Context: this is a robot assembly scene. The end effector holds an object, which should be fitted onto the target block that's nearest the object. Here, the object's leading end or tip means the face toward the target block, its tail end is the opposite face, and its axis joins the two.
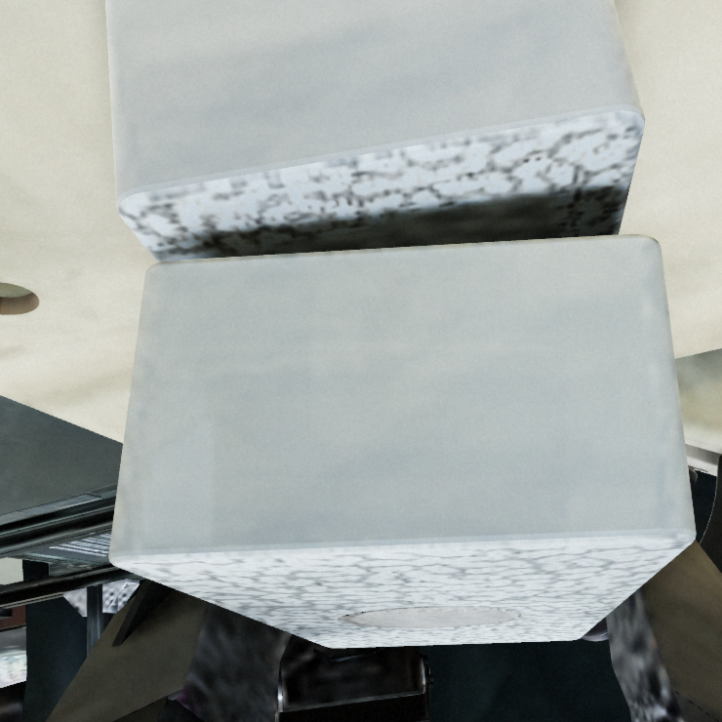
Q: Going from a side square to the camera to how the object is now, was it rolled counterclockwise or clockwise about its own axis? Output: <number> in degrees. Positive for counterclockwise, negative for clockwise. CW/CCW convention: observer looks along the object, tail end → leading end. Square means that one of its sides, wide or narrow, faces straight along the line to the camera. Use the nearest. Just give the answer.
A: 4
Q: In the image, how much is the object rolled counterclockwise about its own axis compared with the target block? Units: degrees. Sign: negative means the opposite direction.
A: -1
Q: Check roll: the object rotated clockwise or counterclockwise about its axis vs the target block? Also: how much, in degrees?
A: clockwise, 1°
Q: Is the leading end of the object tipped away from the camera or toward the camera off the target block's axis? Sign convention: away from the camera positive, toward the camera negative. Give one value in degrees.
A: 1
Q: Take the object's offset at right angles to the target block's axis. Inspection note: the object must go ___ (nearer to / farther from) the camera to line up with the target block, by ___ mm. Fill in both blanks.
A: Nearer to, 3.0 mm
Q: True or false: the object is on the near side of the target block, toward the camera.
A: False
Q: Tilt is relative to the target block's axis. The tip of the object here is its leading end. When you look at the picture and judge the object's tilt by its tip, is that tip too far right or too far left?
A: The tip is too far right.
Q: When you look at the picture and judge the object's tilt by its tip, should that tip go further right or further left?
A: The tip should go further left.
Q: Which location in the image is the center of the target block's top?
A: (425, 364)
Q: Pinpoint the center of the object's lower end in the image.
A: (432, 421)
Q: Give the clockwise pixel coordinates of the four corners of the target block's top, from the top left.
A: (91, 198), (659, 104), (572, 437), (326, 475)
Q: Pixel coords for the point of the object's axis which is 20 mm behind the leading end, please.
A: (437, 606)
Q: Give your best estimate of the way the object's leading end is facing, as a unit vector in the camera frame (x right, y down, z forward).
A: [-0.03, -0.94, 0.33]
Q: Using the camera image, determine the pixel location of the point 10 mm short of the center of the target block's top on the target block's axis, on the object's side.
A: (438, 452)
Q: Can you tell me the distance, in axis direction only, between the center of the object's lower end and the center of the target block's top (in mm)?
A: 5.4 mm
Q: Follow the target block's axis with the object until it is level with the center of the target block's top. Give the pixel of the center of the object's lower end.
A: (426, 375)
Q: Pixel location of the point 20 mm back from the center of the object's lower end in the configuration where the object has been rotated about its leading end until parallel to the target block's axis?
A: (458, 605)
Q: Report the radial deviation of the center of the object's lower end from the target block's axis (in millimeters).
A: 3.0 mm
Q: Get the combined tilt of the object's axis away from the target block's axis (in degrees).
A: 6°
